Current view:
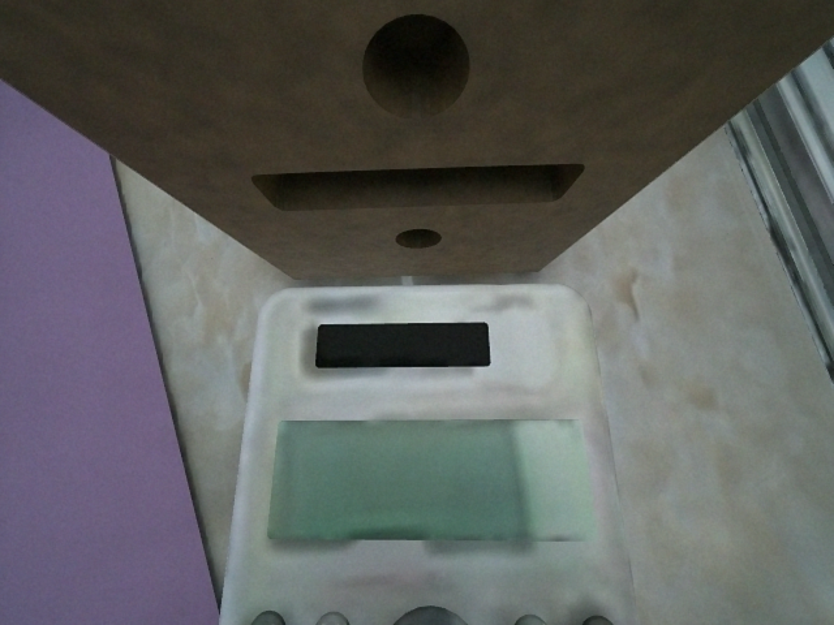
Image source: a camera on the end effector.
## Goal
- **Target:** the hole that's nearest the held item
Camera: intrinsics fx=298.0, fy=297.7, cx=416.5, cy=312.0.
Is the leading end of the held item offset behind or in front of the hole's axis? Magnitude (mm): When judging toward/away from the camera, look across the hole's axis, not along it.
0 mm

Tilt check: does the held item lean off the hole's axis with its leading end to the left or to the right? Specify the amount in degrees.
Right, 1°

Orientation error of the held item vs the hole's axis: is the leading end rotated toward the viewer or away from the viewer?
Away

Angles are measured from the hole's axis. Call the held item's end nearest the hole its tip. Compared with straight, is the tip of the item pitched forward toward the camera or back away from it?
The tip is pitched back away from the camera.

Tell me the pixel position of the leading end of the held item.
(422, 290)

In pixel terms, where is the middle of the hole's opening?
(417, 189)

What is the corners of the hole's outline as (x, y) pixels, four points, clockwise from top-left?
(244, 174), (591, 162), (558, 201), (278, 211)

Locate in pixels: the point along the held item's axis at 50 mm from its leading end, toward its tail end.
(424, 511)

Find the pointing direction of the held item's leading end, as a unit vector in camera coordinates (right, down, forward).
[-0.01, -0.97, 0.24]

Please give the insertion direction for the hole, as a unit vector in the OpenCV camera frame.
[-0.03, -0.98, 0.18]

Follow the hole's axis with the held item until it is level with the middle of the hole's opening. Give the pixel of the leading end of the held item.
(418, 189)

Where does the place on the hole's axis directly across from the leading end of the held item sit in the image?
(421, 290)
